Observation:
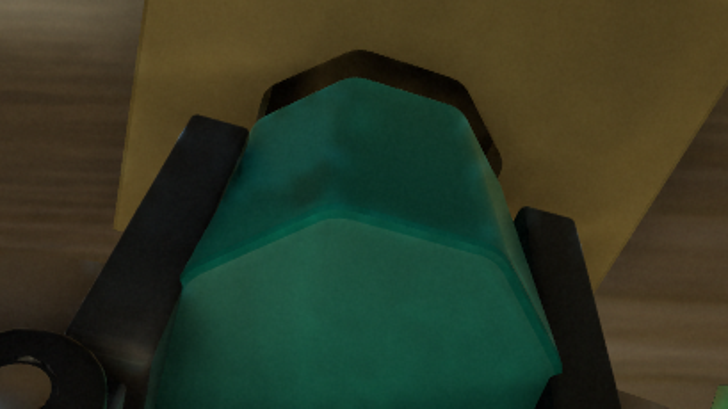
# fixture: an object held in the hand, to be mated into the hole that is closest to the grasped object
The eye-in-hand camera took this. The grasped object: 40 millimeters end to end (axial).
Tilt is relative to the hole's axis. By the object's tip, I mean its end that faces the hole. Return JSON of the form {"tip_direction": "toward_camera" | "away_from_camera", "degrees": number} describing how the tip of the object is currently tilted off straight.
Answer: {"tip_direction": "away_from_camera", "degrees": 8}

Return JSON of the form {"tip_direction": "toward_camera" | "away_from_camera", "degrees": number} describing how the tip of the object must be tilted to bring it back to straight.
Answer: {"tip_direction": "toward_camera", "degrees": 8}

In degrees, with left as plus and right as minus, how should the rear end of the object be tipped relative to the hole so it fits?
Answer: +3°

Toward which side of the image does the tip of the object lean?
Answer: Left

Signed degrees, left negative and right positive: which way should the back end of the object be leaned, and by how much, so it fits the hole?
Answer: -3°
